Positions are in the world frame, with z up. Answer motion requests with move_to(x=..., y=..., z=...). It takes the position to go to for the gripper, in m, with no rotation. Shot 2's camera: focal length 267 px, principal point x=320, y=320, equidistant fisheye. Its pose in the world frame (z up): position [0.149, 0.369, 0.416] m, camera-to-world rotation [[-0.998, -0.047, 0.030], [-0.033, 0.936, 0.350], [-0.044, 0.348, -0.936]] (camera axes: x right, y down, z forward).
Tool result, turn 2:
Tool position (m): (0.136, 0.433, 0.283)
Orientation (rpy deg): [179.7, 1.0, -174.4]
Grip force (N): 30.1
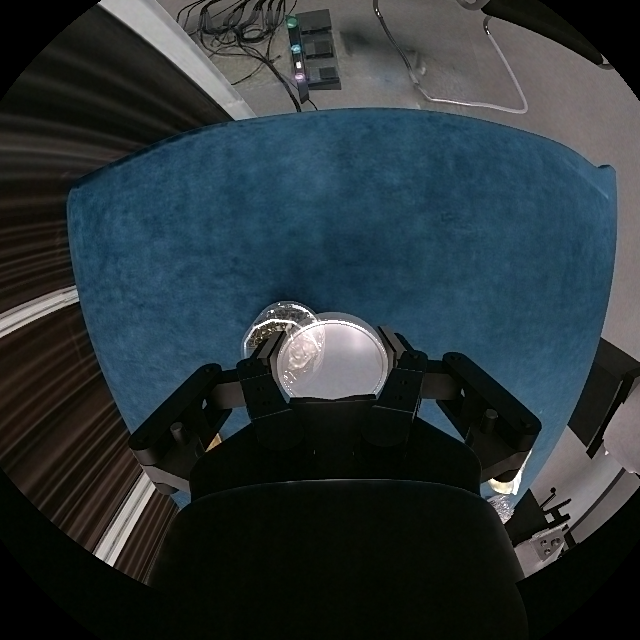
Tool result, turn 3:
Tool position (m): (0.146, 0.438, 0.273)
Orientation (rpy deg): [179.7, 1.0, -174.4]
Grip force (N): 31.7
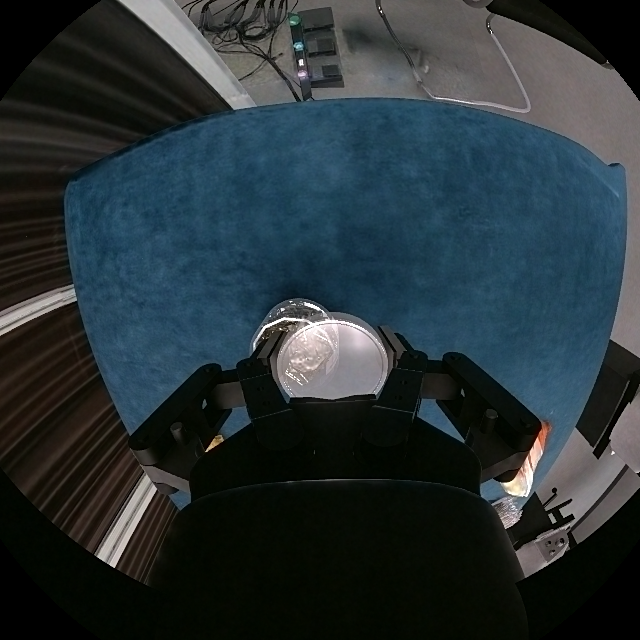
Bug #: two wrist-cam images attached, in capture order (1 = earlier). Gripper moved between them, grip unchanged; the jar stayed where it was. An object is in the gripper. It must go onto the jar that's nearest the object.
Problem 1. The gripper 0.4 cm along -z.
move_to(x=0.146, y=0.438, z=0.269)
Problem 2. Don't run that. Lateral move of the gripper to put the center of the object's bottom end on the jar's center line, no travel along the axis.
move_to(x=0.169, y=0.443, z=0.273)
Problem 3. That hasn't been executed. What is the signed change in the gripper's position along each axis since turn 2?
(0.010, 0.005, -0.010)
